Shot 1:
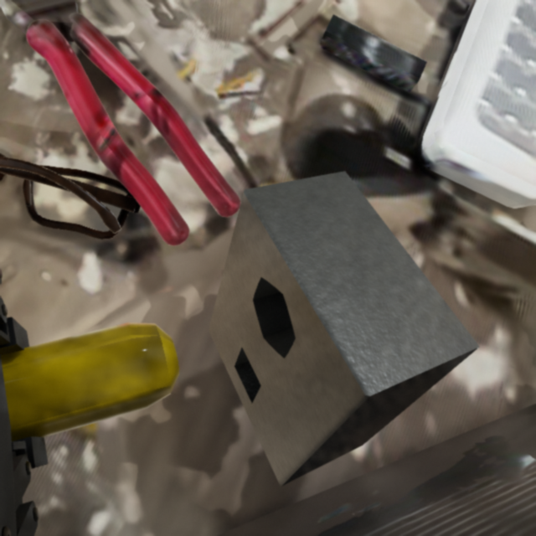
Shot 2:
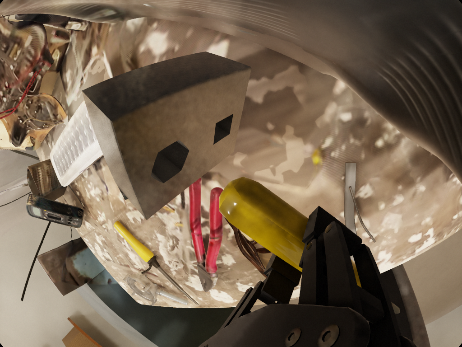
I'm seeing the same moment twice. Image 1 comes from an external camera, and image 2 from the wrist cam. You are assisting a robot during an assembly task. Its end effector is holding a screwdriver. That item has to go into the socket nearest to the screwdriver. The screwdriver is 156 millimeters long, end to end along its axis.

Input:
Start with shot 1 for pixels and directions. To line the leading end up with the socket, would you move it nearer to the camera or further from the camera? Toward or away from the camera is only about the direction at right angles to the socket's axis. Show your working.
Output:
Shot 1: leading end at (175, 355), socket at (272, 317)
Shot 2: leading end at (225, 189), socket at (170, 162)
Let g be the gap along the axis, d the offset away from shot 1's camera, and s the offset downward in shot 1
s ≈ 2.0 mm
In shot 1 it looks 33.4 mm out along the axis: 0.91 g + 0.42 d = 33.4
In shot 2 it looks -6.9 mm across the axis (down is positive): -0.6 d - 0.8 s = -6.9
Solving: g = 32.6 mm, d = 8.8 mm
So: Nearer
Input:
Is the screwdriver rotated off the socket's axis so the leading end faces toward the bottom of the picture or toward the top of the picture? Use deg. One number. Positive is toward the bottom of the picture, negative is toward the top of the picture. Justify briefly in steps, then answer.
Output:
Leading end at (175, 355)
30 mm back along its center line: (76, 380)
If it were straight, that would be at (77, 388)
The difference has a component of 7.8 px toward the top of the picture
At about 3.39 px/mm, that's 7.8 / 3.39 = 2.3 mm
Its tail end leans asin(2.3 / 30) = 4° that way, so its leading end points toward the bottom of the picture
So: 4
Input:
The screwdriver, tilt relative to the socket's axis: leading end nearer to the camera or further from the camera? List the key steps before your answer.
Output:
If it were straight, the screwdriver would be seen about 78° from end-on
It's seen about 85° from end-on
Its tail end leans 85 - 78 = 7° further from the camera, so its leading end points nearer to the camera
So: Nearer
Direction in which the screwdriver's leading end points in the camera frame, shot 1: [0.93, -0.19, 0.31]
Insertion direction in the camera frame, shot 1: [0.87, -0.23, 0.43]
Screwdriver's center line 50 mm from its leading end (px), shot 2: (303, 245)
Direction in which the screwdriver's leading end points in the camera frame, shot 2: [-0.80, -0.57, 0.18]
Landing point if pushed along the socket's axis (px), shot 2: (182, 156)
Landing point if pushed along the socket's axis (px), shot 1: (264, 326)
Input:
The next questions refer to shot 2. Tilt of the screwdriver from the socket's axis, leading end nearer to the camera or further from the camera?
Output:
Nearer
